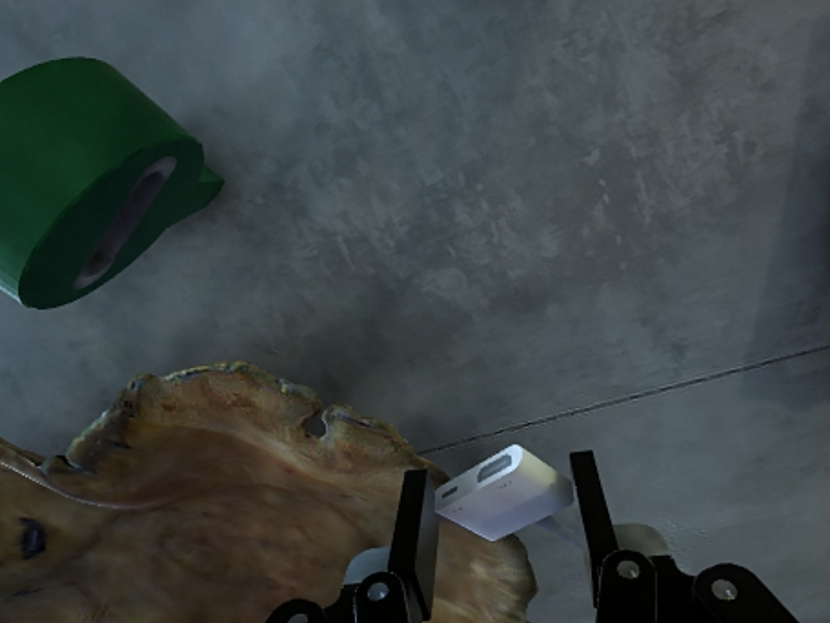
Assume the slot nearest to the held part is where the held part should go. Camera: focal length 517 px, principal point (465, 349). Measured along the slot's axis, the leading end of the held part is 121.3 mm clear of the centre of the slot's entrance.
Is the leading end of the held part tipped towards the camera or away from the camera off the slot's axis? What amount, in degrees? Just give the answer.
towards, 12°
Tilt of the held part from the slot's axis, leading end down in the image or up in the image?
down
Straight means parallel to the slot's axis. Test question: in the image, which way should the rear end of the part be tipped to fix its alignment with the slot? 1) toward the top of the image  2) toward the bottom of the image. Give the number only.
2
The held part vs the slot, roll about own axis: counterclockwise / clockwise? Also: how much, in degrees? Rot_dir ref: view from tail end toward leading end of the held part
counterclockwise, 10°
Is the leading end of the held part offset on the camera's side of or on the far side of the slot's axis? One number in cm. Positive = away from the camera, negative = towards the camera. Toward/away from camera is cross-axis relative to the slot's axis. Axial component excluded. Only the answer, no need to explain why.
-2.79
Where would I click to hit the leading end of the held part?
(473, 478)
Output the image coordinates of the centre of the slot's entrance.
(124, 225)
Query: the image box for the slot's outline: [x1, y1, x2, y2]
[83, 170, 165, 277]
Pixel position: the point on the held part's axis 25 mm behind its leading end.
(527, 510)
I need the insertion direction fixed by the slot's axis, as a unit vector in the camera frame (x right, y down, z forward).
[-0.72, -0.64, -0.26]
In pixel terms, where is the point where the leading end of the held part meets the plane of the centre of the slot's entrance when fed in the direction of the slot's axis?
(105, 185)
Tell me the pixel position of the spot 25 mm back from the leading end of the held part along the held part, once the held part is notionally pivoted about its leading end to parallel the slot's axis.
(531, 525)
